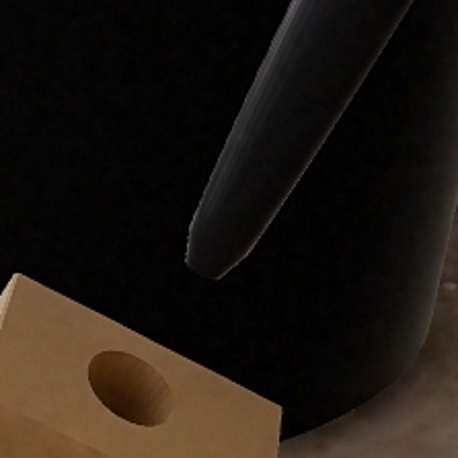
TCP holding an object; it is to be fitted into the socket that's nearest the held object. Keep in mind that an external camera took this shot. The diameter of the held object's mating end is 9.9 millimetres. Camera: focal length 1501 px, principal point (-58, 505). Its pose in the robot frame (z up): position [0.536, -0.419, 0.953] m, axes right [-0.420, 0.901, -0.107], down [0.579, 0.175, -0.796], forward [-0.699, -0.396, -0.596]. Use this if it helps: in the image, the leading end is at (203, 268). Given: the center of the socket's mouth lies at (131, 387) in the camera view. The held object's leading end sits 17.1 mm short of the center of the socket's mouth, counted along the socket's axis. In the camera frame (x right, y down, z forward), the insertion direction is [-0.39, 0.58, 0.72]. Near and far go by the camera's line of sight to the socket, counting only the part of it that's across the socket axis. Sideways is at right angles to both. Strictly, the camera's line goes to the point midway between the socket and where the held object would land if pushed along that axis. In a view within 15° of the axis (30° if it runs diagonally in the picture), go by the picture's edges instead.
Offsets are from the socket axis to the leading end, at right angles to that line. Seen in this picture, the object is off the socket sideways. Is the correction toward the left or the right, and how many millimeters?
Toward the right, 2 mm

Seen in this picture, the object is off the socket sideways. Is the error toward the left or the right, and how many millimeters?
Toward the left, 2 mm

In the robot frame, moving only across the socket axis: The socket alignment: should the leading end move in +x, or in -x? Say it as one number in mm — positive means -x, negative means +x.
-2

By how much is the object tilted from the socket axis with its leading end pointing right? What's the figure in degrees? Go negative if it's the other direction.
7

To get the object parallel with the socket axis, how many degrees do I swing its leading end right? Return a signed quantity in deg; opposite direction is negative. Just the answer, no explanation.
-7

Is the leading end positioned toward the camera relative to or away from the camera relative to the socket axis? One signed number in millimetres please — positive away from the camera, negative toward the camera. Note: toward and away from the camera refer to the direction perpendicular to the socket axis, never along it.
2

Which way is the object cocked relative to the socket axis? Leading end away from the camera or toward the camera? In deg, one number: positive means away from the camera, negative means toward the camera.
-9

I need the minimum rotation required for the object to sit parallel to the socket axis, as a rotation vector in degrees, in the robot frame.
[-7, 8, -5]

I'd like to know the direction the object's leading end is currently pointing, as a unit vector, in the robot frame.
[0.17, -0.42, -0.89]

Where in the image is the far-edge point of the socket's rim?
(149, 363)

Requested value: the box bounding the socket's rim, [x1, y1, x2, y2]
[87, 350, 174, 426]

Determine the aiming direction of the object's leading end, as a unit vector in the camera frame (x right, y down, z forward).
[-0.36, 0.73, 0.58]

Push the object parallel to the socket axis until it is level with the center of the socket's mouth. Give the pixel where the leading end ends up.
(127, 370)

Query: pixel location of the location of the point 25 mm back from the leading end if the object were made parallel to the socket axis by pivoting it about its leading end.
(338, 88)
